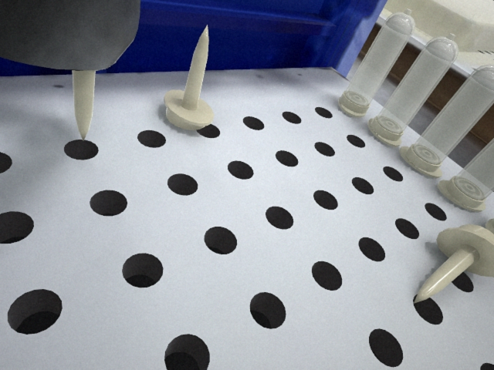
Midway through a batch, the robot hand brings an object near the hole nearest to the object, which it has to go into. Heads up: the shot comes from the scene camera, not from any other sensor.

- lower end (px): (83, 141)
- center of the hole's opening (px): (81, 149)
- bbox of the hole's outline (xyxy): [63, 139, 98, 159]
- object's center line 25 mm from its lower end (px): (83, 73)
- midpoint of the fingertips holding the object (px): (96, 30)
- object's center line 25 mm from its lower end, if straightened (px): (82, 72)

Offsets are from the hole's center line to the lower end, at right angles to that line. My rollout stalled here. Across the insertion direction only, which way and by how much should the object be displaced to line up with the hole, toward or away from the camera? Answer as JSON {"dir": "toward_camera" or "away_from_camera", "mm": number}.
{"dir": "toward_camera", "mm": 2}

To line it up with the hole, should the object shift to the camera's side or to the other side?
the camera's side
